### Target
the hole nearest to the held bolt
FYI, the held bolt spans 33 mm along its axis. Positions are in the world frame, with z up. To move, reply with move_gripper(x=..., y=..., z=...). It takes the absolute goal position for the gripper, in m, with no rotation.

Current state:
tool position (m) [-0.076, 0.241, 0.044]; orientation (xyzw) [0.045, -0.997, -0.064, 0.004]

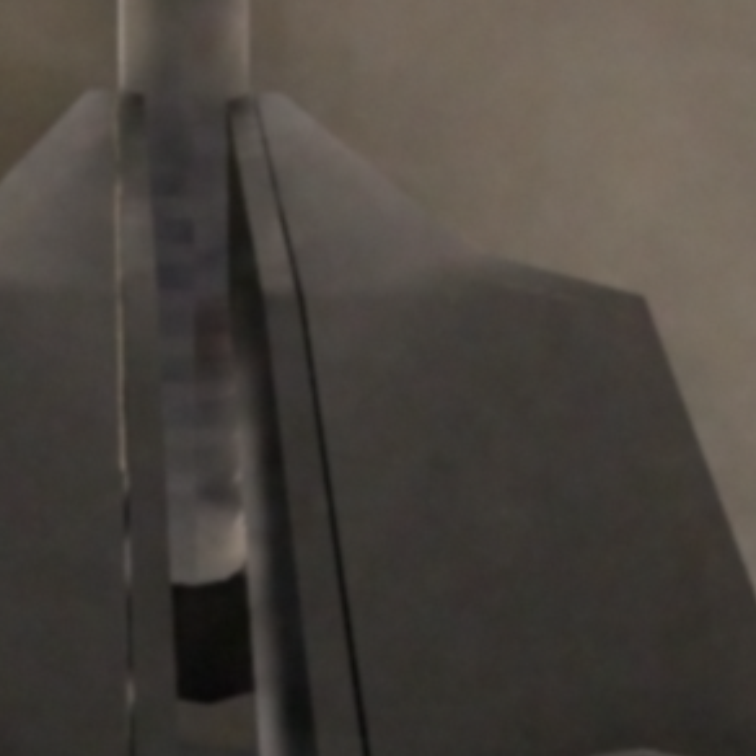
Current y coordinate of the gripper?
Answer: 0.241
